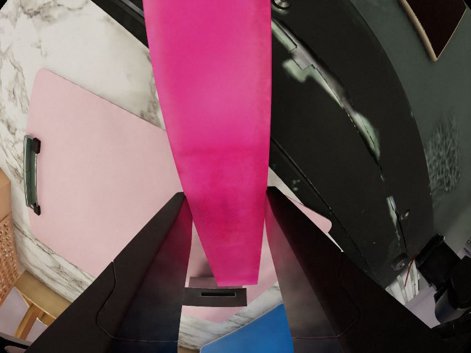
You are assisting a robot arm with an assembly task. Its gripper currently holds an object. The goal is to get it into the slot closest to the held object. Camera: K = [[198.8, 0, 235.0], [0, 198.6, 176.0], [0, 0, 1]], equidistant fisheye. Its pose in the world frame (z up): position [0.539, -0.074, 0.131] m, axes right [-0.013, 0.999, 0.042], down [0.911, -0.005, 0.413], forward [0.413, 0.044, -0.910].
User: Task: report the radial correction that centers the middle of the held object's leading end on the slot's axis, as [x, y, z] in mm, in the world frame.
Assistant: [4.1, -16.0, 6.5]

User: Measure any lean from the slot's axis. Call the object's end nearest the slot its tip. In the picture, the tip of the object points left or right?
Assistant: right

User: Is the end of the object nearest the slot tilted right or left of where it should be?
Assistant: right

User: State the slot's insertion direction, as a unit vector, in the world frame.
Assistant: [0.84, 0.00, -0.54]

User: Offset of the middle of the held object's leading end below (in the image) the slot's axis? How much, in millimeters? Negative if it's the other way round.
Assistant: -8.1

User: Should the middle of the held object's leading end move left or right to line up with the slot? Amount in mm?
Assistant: Left, 15.8 mm

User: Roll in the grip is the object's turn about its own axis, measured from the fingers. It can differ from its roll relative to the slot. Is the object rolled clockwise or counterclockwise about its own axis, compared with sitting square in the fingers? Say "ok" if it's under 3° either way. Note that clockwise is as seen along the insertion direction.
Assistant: ok

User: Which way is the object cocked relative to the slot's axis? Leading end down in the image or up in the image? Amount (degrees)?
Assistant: Down, 17°

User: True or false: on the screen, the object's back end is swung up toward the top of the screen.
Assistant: True
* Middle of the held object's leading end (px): [237, 284]
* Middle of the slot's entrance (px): [216, 294]
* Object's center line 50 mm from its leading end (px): [233, 253]
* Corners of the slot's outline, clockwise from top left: [197, 292], [235, 292], [235, 296], [197, 296]
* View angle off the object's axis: 19°
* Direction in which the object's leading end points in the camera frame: [0.05, 0.77, 0.64]

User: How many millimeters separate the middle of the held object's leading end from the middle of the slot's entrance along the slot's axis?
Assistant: Can't tell exactly from nearly end-on: about 2 to 20 mm. A look from the side would help.
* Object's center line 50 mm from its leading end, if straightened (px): [242, 281]
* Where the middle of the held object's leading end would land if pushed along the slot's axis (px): [237, 285]
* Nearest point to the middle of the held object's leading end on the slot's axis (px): [215, 295]
